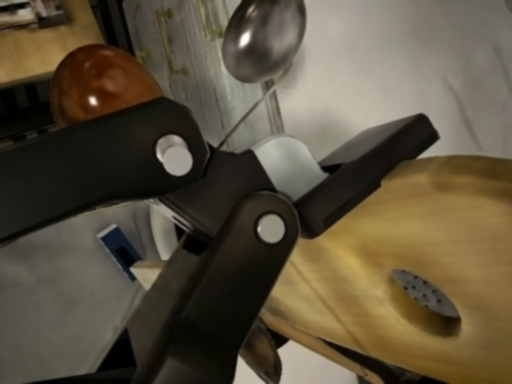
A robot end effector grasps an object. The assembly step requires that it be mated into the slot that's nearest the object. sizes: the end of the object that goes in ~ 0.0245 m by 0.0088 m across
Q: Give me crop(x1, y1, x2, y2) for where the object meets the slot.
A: crop(90, 230, 190, 330)
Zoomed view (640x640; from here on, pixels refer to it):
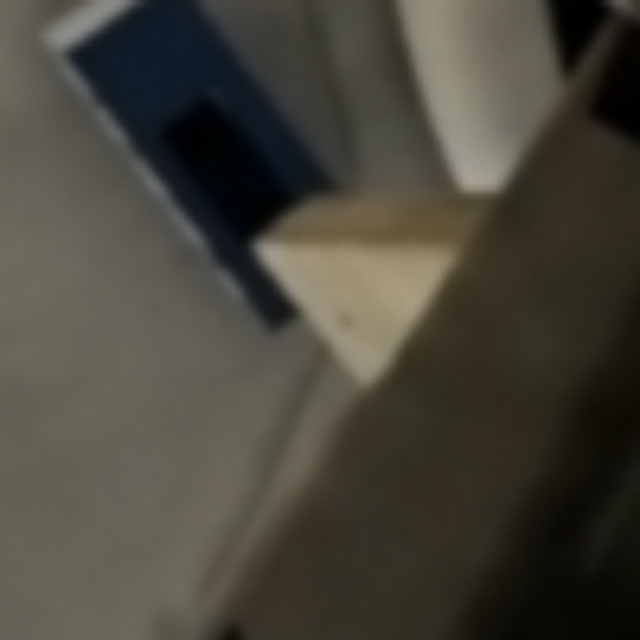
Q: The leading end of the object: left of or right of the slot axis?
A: Left
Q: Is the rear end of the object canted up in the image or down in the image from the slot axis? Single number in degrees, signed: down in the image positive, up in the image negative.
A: -9
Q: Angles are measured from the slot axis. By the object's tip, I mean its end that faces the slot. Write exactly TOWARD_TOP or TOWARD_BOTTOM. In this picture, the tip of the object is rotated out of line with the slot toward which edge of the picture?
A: TOWARD_BOTTOM
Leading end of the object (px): [335, 296]
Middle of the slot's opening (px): [235, 176]
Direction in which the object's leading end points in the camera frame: [-0.49, 0.18, 0.85]
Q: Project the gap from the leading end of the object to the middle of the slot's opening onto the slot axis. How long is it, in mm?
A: Can't tell exactly when looking along the axis: roughly 103 to 149 mm. A side view would help.
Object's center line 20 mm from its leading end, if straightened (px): [367, 325]
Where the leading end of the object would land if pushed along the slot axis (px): [201, 171]
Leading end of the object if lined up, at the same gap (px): [381, 301]
